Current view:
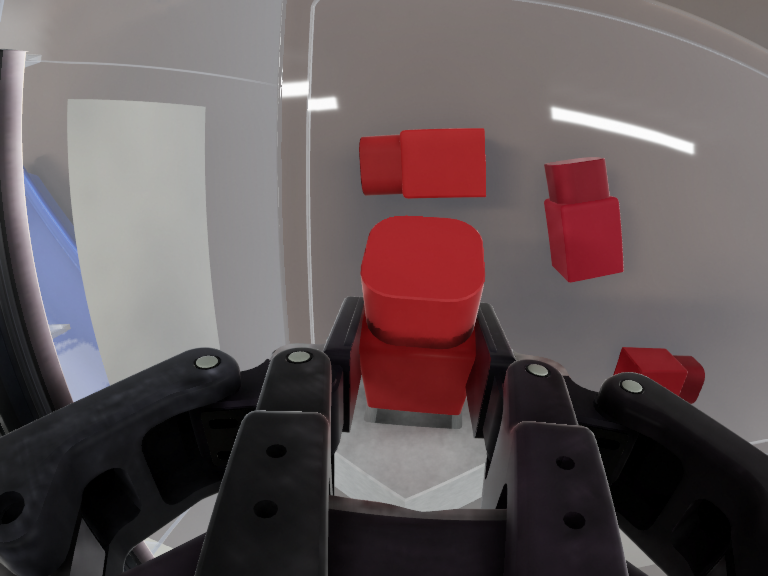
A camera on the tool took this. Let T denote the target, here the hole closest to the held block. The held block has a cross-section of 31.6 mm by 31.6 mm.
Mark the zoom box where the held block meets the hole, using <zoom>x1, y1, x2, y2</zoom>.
<zoom>300, 190, 650, 540</zoom>
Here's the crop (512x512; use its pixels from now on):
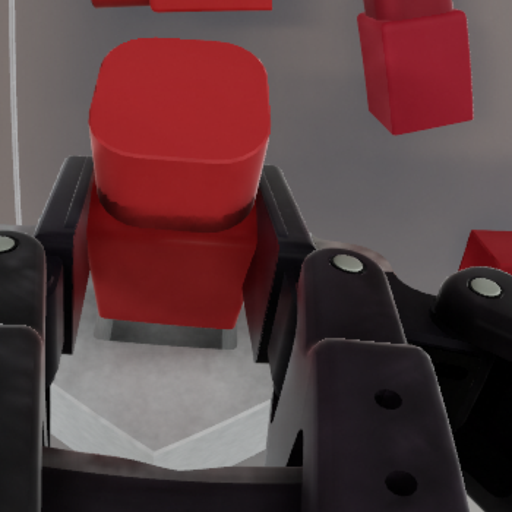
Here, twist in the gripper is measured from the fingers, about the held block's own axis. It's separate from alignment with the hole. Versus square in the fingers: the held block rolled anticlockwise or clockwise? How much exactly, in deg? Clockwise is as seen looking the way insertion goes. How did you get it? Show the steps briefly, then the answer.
Across its leading end, its midline runs from (107, 259) to (237, 270)
Square in the fingers, that would run from (107, 261) to (237, 268)
So it's rolled about 2° clockwise
Answer: Clockwise, 2°
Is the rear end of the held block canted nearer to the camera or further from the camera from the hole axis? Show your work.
If it were straight, the held block would be seen about 39° from end-on
It's seen about 29° from end-on
Its rear end leans 39 - 29 = 10° nearer to the camera, so its leading end points further from the camera
Answer: Nearer
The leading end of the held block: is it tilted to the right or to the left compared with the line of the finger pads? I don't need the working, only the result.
Right
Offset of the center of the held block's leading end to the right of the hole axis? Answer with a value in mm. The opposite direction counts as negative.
0.3
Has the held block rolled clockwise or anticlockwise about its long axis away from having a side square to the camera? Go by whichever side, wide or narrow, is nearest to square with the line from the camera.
Clockwise
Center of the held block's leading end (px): (172, 265)
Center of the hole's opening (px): (169, 288)
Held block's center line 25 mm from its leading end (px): (176, 206)
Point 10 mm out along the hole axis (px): (171, 263)
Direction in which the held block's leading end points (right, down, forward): [0.04, 0.67, 0.75]
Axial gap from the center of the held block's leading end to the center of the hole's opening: 8.5 mm
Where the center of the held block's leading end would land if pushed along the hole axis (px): (171, 286)
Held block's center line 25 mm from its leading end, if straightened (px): (177, 191)
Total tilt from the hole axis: 10°
